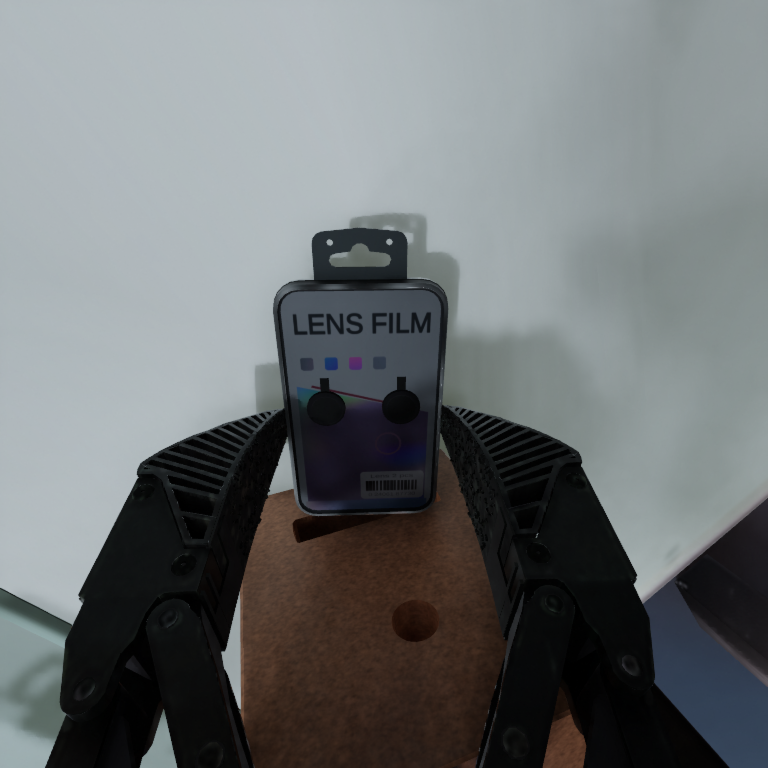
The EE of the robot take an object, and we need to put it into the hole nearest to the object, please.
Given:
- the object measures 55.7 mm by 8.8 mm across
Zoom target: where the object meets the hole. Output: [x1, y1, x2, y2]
[160, 180, 610, 630]
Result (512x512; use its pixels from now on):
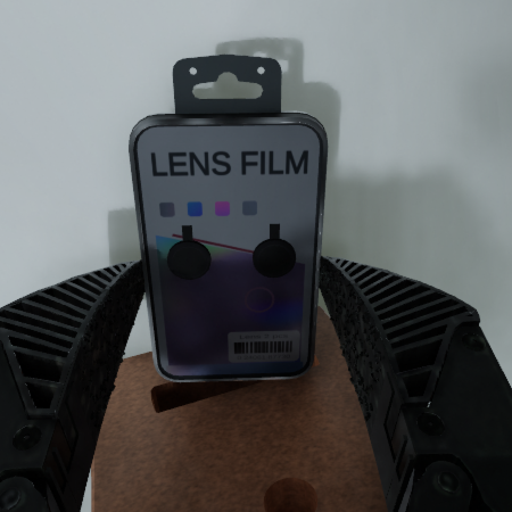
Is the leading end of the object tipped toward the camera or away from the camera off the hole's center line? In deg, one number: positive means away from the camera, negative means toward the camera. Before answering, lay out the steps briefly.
If it were straight, the object would be seen about 52° from end-on
It's seen about 48° from end-on
Its tail end leans 52 - 48 = 4° toward the camera, so its leading end points away from the camera
=> 4
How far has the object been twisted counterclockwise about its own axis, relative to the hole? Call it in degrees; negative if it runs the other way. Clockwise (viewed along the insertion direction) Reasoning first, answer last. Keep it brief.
Across its leading end, its midline runs from (168, 376) to (300, 372)
Matched to the hole, that would run from (168, 388) to (296, 361)
So it's rolled about 15° clockwise
=> -15
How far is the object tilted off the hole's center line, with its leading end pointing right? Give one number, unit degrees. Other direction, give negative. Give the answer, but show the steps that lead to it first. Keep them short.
Leading end at (234, 374)
50 mm back along its center line: (231, 250)
If it were straight, that would be at (214, 246)
The difference has a component of 16.4 px right
At about 3.2 px/mm, that's 16.4 / 3.2 = 5.1 mm
Its tail end leans asin(5.1 / 50) = 6° that way, so its leading end points left
=> -6
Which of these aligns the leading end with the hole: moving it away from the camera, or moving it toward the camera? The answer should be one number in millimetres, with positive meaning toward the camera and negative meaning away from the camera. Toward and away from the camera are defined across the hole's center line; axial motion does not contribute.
-2.5
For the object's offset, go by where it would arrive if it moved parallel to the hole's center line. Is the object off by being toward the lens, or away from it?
Toward the lens, 2.5 mm.
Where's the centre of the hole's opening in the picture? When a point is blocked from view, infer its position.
(235, 375)
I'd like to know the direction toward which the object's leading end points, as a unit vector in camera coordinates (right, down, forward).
[0.00, 0.89, 0.45]
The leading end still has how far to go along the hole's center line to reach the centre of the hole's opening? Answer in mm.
2.7 mm
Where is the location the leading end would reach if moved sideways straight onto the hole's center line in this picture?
(235, 369)
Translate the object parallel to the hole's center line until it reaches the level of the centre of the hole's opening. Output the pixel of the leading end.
(235, 380)
